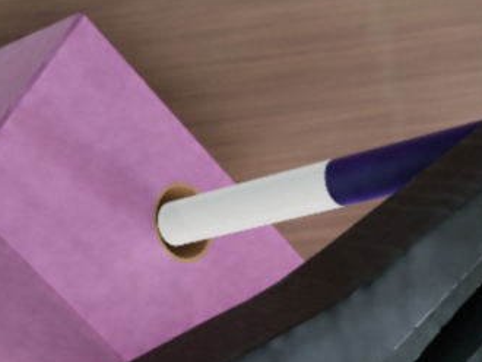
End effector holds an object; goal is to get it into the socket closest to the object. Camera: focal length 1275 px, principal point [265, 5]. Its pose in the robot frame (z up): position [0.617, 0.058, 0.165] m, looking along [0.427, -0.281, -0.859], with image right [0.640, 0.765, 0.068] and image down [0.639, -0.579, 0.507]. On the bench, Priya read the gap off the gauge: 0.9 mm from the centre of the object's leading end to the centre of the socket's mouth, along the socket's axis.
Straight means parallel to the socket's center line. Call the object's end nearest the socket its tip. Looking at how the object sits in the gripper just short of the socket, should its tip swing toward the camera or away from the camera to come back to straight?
Its tip should swing 4° away from the camera.

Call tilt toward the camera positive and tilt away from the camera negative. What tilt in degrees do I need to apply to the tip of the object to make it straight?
-4°

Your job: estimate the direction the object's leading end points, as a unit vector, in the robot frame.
[-0.05, -0.91, -0.42]

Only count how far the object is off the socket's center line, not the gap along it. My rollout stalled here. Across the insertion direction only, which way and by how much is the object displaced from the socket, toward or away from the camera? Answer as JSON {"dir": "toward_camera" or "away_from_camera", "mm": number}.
{"dir": "toward_camera", "mm": 2.6}

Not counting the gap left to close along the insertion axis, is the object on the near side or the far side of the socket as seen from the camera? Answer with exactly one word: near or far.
near

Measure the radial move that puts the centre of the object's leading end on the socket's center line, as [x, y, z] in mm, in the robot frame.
[1.9, 0.8, -1.5]

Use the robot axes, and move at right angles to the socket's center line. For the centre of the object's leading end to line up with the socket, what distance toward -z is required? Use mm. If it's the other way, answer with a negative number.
+1.5

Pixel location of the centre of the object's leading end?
[173, 223]

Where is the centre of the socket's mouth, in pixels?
[183, 222]

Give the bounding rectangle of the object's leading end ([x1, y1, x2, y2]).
[157, 202, 188, 245]

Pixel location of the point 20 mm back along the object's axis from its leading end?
[298, 192]

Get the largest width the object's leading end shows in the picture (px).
44

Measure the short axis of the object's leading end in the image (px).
30

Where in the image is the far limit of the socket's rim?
[208, 215]

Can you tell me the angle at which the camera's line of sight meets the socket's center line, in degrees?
43

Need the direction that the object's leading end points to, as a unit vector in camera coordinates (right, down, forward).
[-0.76, 0.28, 0.59]

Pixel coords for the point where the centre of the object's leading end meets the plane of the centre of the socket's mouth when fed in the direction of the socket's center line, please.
[168, 225]

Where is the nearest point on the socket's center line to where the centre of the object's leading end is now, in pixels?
[188, 221]
